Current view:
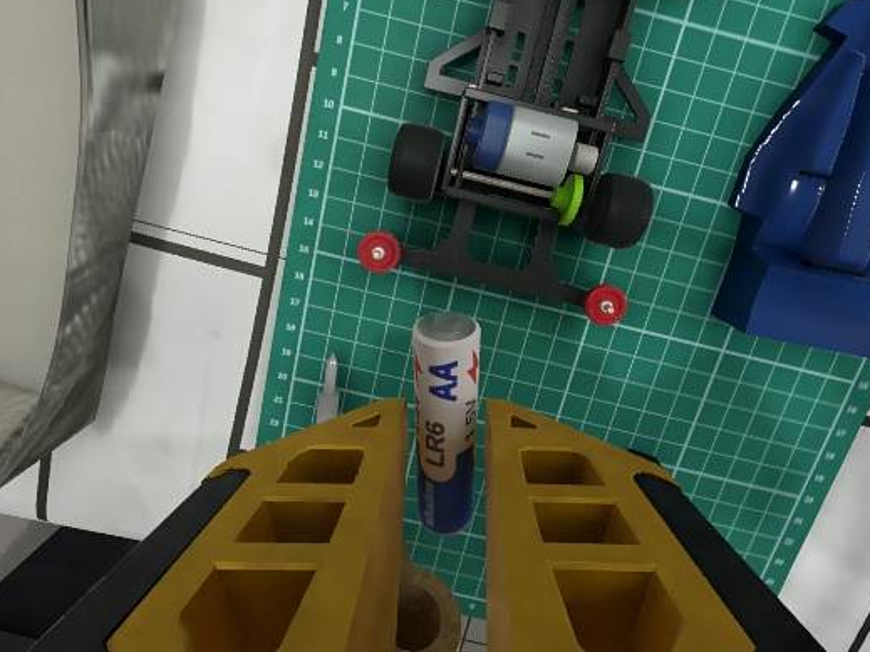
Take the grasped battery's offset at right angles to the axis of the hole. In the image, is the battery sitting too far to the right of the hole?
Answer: Yes

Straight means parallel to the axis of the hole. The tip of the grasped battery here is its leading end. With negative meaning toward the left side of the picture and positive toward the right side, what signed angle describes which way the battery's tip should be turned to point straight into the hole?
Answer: -10°

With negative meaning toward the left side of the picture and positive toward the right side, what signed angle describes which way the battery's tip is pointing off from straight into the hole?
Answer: +10°

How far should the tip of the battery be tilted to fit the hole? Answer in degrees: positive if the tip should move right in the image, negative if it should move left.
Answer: -10°

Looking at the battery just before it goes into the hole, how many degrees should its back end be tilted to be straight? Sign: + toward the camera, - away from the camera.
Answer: -11°
